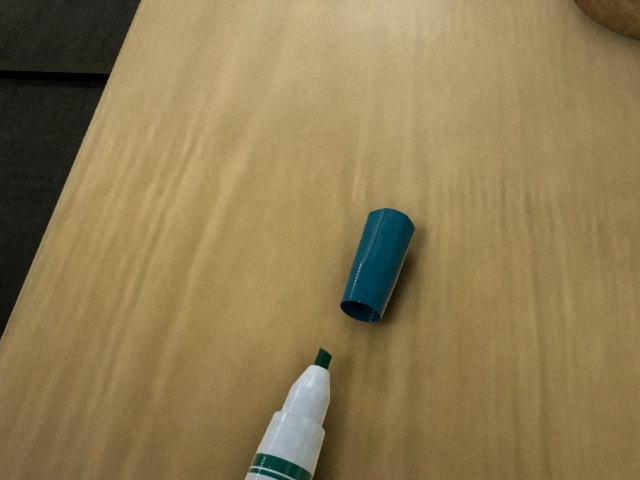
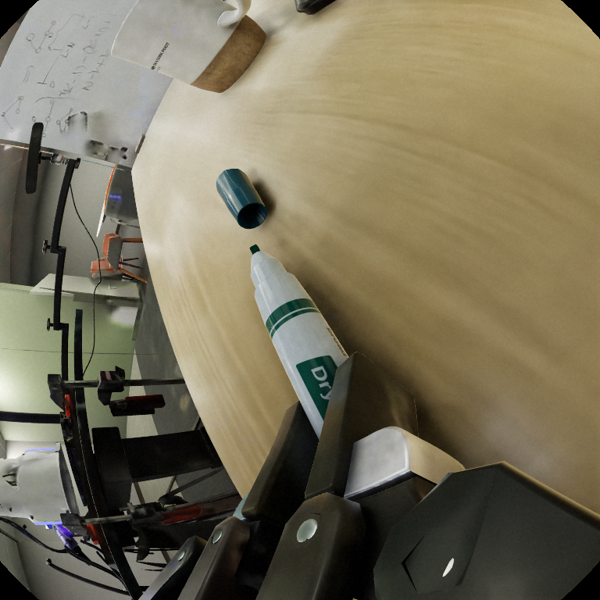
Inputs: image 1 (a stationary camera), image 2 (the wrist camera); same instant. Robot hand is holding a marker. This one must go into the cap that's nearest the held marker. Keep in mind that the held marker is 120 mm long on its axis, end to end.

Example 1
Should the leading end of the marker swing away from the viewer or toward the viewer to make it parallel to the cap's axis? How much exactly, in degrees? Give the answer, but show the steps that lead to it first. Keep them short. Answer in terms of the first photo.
If it were straight, the marker would be seen about 69° from end-on
It's seen about 68° from end-on
Its tail end leans 69 - 68 = 1° toward the viewer, so its leading end points away from the viewer
Answer: 1° toward
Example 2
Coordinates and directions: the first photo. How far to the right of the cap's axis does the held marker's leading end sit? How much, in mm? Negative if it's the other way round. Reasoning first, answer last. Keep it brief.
Leading end at (326, 348), cap at (360, 311)
Gap along the axis ≈ 15.8 mm
Pushed straight in, it lands at (342, 304)
Its miss has a component of 19.3 px to the left
Scale that way ≈ 3.16 px/mm
Offset = 19.3 / 3.16 = 6.1 mm
Answer: -6.1
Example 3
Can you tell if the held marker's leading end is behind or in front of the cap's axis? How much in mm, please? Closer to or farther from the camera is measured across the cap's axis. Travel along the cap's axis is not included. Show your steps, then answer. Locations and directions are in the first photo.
The first photo: leading end at (326, 348), cap at (360, 311)
The second photo: leading end at (253, 247), cap at (252, 216)
Let g be the gap along the axis, d the offset away from the first photo's camera, and s the offset to the right in the first photo
s ≈ -6.1 mm
In the first photo it looks 14.1 mm out along the axis: 0.91 g + 0.42 d + 0.01 s = 14.1
In the second photo it looks 10.9 mm out along the axis: 0.61 g + 0.74 d - 0.28 s = 10.9
Solving: g = 15.9 mm, d = -0.7 mm
Answer: 0.7 mm in front
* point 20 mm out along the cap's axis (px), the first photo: (340, 368)
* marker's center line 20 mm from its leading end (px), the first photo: (303, 408)
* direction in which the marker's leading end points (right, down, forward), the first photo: [0.33, -0.80, 0.50]
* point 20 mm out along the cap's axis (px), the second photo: (268, 243)
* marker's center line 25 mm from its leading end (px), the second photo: (277, 291)
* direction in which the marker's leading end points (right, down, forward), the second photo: [-0.43, -0.72, 0.54]
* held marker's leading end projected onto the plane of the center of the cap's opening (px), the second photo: (242, 225)
